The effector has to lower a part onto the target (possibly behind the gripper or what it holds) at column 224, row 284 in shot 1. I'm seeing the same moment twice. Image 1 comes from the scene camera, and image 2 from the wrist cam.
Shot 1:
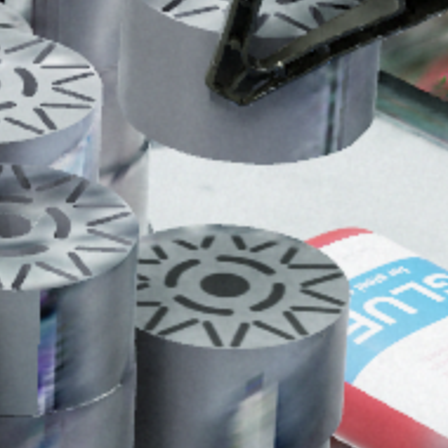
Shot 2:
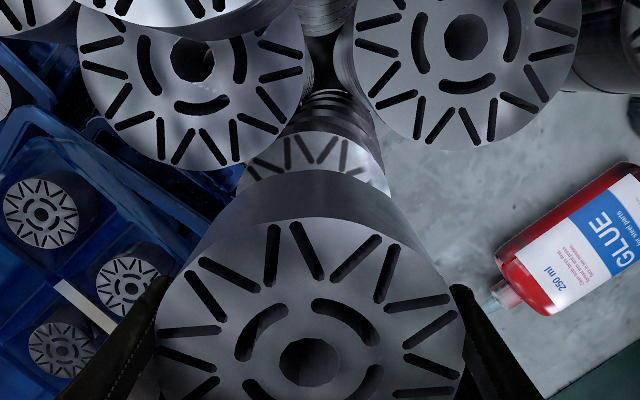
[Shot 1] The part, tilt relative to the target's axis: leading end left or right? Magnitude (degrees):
left, 1 deg
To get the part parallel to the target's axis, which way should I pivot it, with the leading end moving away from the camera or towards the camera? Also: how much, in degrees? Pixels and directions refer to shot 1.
0 deg
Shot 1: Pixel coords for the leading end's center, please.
(245, 103)
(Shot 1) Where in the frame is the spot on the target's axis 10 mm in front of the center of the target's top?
(226, 255)
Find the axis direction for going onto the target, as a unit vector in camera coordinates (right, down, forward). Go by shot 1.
[-0.05, 0.87, 0.48]
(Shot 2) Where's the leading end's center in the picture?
(312, 277)
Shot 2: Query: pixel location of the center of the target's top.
(313, 209)
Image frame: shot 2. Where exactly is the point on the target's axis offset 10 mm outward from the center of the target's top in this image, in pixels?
(313, 217)
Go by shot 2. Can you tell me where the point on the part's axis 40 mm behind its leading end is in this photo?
(309, 361)
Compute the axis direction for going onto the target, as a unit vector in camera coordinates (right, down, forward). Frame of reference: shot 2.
[0.00, -0.30, 0.95]
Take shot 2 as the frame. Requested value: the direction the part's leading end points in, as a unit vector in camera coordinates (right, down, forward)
[0.00, -0.32, 0.95]
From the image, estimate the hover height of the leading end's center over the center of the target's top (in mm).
60 mm
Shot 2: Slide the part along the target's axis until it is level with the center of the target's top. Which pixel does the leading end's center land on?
(314, 216)
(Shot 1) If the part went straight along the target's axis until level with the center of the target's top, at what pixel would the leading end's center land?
(236, 284)
